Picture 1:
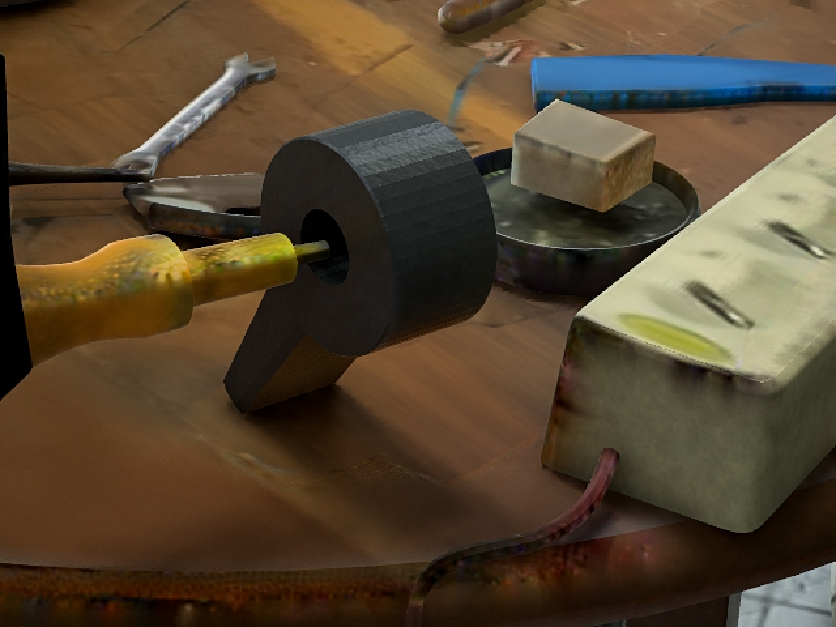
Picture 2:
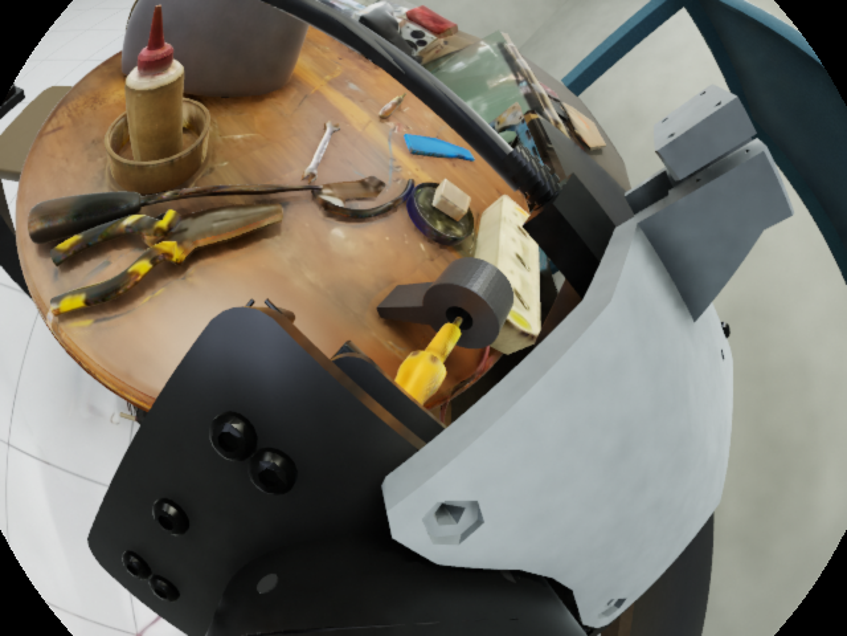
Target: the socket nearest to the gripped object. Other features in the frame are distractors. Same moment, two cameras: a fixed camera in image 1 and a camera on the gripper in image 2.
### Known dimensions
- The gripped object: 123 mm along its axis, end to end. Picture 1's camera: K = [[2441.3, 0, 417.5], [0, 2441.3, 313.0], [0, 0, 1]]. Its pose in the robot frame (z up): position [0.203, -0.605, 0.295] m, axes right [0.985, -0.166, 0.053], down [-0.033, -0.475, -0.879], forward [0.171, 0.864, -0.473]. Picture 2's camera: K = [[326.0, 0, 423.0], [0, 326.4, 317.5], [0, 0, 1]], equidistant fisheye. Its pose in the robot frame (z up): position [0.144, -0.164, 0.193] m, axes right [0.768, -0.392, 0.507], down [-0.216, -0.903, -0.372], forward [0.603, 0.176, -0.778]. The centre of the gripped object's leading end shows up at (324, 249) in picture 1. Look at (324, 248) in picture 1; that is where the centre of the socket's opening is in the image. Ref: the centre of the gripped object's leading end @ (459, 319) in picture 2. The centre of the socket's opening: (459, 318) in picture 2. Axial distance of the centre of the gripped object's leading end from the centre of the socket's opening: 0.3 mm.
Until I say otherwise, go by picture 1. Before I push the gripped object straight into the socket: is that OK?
Not yet. Tilt the gripped object's rear end 4 deg toward the bottom of the picture, pivoting on its leading end. Then slide it straight in.
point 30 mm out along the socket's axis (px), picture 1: (209, 283)
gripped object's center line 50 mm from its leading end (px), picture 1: (125, 291)
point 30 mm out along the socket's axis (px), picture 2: (435, 354)
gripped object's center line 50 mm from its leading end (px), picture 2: (418, 380)
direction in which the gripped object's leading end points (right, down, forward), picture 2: [0.46, -0.58, 0.67]
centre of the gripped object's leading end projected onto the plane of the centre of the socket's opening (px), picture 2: (459, 319)
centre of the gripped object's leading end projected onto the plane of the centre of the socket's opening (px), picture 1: (326, 249)
